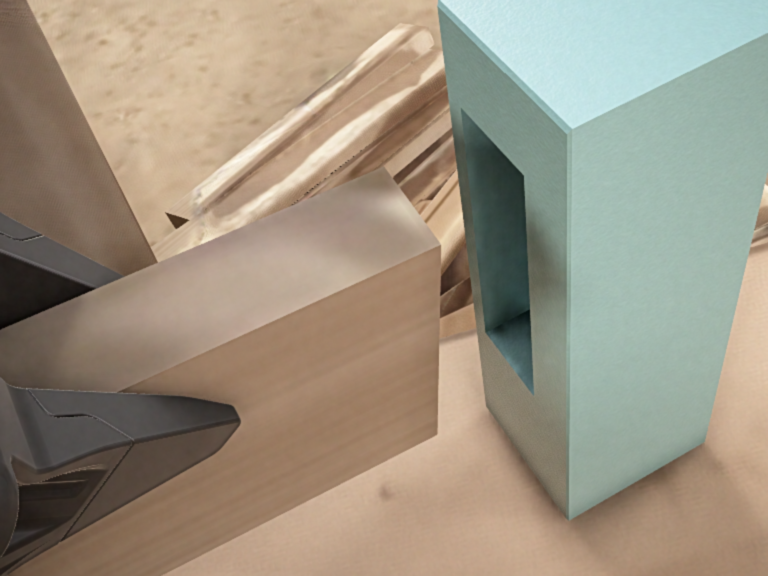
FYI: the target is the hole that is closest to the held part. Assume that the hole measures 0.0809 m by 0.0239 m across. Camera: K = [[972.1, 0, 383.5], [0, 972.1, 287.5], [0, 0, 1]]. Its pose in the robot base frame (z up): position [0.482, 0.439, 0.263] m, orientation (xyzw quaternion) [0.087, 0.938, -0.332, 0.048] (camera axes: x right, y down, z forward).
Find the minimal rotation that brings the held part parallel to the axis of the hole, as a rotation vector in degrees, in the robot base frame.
[-1, 4, -1]
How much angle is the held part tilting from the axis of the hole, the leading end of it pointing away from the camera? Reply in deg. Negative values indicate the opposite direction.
4
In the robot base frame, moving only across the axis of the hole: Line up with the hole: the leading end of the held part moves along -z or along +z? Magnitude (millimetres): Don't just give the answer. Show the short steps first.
Move down in the image ≈ -0.8 mm, along [-0.28, 0.76, -0.58]
Move farther from the camera ≈ -3.5 mm, along [0.20, -0.55, -0.81]
z: -0.8 × -0.58 + -3.5 × -0.81 = 3.3 mm
Answer: 3.3 mm +z
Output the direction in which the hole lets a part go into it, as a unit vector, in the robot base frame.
[-0.94, -0.34, 0.00]
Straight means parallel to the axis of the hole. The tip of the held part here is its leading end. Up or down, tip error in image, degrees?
Down 2°
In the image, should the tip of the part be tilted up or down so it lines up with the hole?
up
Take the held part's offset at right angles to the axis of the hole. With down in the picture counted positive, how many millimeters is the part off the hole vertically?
0.8 mm
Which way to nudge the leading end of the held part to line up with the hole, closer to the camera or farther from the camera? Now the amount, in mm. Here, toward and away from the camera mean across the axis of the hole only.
3.5 mm closer
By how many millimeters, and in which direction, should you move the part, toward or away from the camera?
3.5 mm toward the camera
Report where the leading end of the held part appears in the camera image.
(413, 316)
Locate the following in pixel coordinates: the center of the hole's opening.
(501, 267)
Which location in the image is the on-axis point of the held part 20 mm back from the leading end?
(336, 353)
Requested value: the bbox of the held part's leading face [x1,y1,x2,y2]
[384, 166, 441, 434]
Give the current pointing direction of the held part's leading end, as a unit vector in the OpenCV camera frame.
[0.88, -0.41, 0.25]
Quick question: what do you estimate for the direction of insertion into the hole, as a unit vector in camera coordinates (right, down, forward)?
[0.88, -0.44, 0.18]
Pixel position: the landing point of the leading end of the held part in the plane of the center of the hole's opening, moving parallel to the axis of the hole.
(498, 272)
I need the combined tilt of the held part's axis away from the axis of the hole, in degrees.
4
